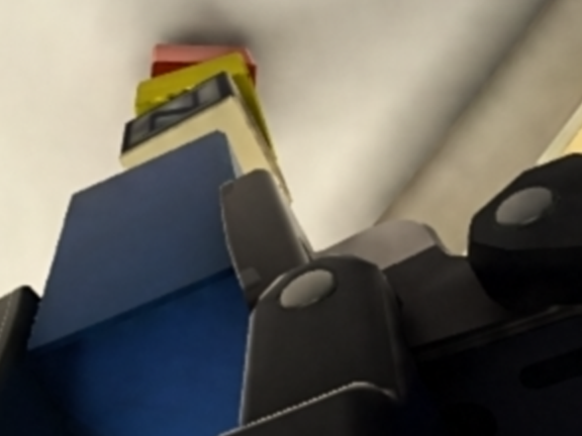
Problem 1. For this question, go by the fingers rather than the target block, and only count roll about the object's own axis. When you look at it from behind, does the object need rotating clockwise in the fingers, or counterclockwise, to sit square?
counterclockwise

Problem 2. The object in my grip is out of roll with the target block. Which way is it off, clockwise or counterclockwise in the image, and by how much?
Clockwise, by 4°.

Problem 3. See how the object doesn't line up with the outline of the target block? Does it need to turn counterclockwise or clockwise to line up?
counterclockwise

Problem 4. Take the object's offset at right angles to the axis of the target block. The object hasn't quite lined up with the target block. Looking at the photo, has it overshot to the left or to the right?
It has overshot to the left.

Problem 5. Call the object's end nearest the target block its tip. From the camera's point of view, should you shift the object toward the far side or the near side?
The far side

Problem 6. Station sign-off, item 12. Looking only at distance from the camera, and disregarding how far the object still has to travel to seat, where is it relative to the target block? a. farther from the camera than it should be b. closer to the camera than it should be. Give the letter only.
b

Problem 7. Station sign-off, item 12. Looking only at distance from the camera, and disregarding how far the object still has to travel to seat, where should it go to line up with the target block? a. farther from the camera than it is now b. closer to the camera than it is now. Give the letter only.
a
